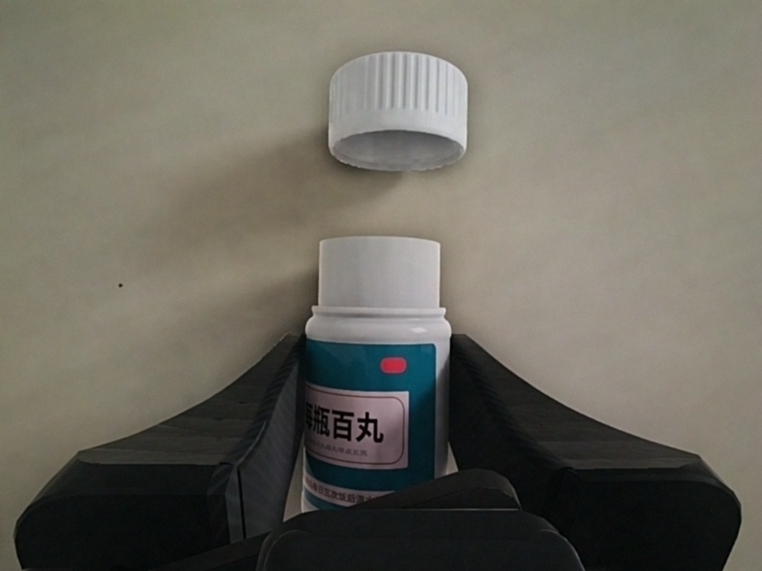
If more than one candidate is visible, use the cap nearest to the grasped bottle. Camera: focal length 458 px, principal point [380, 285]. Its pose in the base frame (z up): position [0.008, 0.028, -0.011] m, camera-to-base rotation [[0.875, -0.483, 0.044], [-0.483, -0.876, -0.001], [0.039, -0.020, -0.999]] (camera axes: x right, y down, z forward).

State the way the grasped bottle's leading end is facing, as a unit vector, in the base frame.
[0.50, 0.87, -0.01]

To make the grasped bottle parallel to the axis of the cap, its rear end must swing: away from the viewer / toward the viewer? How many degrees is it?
Away, 1°

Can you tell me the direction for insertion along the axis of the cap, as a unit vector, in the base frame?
[0.50, 0.86, 0.00]

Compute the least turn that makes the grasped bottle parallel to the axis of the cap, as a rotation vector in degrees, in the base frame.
[0, 0, 0]

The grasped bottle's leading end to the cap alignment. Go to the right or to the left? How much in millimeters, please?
Right, 4 mm

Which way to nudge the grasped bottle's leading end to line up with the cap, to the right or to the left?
Right

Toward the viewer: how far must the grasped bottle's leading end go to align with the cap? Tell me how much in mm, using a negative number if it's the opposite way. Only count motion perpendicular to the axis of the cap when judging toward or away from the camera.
-2

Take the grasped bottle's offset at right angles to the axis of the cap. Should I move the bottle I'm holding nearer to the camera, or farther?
I should move it farther.

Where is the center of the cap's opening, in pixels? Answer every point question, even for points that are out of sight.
[397, 153]

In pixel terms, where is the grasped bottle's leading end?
[379, 244]

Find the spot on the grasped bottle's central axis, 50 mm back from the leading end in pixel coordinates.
[376, 441]

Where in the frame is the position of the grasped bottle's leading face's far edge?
[380, 250]

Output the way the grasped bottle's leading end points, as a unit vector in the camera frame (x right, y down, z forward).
[0.02, -1.00, 0.03]

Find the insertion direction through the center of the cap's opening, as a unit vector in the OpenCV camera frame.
[0.02, -1.00, 0.02]

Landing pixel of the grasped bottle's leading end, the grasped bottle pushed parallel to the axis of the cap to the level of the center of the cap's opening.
[382, 150]
